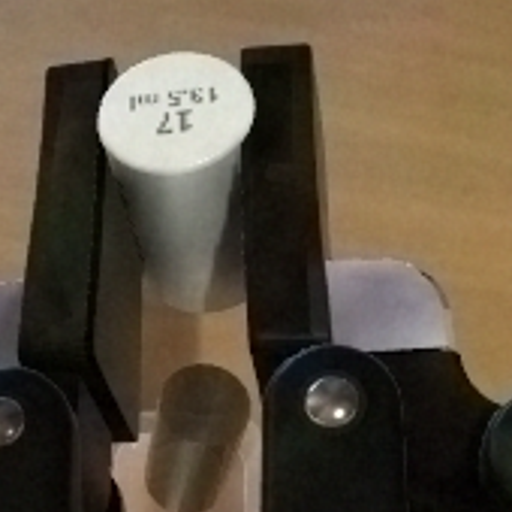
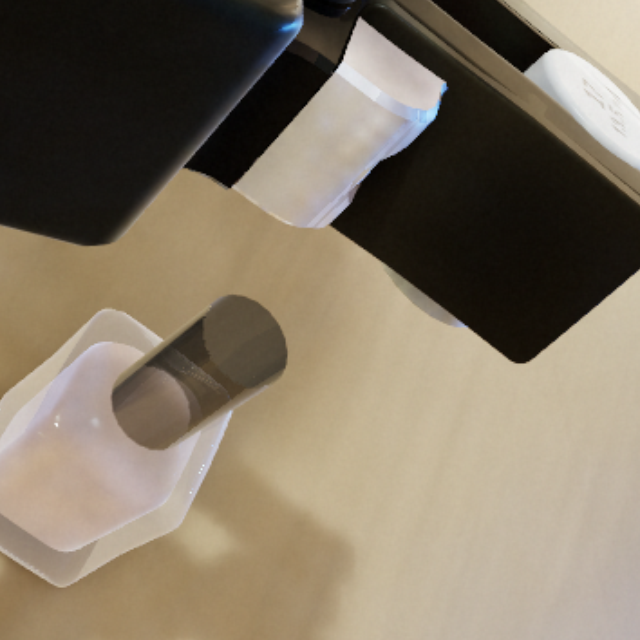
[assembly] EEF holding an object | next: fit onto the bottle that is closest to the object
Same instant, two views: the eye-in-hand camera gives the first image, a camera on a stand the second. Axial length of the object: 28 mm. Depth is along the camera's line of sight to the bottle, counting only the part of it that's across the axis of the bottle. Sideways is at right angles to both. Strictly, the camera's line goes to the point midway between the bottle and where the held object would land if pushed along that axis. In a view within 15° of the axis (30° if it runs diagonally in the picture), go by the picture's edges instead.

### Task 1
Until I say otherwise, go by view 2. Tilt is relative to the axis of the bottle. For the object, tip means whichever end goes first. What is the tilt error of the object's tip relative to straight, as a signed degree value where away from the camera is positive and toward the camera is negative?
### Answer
-13°

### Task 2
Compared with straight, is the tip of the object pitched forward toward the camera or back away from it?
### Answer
The tip is pitched forward toward the camera.

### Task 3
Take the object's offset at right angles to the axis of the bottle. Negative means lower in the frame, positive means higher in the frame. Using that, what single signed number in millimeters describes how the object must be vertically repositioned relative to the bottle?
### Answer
+4.8 mm

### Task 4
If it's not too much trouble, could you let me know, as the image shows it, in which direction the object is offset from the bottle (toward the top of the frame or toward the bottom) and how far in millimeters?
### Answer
Toward the bottom of the frame, 4.8 mm

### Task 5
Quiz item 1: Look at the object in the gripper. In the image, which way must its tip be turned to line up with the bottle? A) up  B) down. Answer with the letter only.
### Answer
A

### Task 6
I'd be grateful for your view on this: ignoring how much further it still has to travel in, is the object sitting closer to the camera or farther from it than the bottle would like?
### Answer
farther

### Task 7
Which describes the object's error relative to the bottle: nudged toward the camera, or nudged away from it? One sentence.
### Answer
It's nudged away from the camera.
